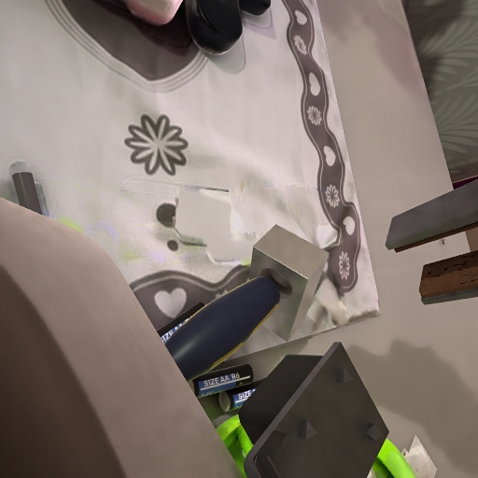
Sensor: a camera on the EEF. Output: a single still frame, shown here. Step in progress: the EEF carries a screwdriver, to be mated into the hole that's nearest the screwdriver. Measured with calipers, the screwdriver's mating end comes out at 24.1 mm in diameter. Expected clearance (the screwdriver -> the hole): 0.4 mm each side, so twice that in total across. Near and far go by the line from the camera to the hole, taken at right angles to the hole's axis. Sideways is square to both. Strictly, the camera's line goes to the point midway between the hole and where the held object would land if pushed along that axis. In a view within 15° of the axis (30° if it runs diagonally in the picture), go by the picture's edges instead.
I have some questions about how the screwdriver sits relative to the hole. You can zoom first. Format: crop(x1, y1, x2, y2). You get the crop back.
crop(160, 250, 360, 450)
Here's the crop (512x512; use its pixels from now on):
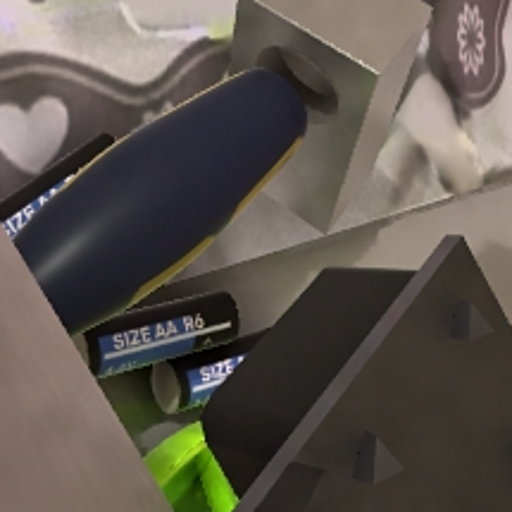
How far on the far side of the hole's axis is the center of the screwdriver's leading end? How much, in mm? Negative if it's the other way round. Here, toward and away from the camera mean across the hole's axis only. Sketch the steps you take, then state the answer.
Leading end at x=280, y=100, hole at x=295, y=85
Gap along the axis ≈ 9.5 mm
Pushed straight in, it lands at x=301, y=76
Its miss has a component of 10.4 px nearer to the camera
Scale that way ≈ 2.26 px/mm
Offset = 10.4 / 2.26 = 4.6 mm
Answer: -4.6
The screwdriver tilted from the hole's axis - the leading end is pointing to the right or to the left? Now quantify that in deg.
Right, 9°
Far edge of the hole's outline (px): x=278, y=105
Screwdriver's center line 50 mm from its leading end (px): x=124, y=223
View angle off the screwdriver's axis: 56°
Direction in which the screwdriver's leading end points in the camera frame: [0.70, -0.43, 0.57]
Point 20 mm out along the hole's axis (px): x=250, y=137
